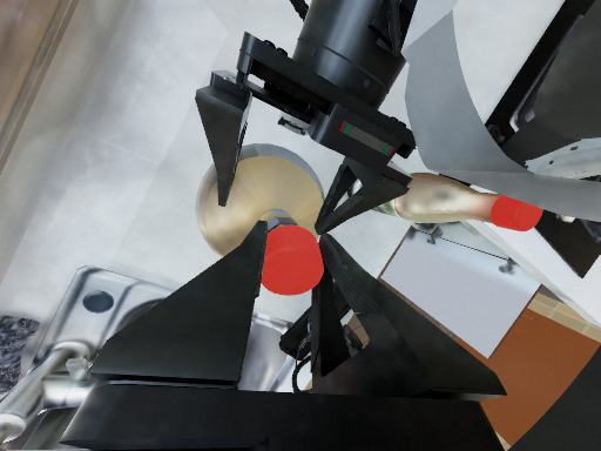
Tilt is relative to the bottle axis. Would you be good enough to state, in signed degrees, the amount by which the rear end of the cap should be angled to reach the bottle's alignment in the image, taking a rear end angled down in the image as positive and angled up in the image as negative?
-17°

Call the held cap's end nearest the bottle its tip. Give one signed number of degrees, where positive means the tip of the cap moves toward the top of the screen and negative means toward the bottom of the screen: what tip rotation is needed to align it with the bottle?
-17

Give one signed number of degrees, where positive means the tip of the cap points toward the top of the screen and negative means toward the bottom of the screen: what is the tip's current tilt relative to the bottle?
17

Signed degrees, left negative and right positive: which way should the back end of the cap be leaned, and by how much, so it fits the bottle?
+11°

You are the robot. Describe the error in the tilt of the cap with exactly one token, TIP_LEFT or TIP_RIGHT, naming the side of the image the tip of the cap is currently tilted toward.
TIP_RIGHT

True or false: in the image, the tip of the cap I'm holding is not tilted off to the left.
True
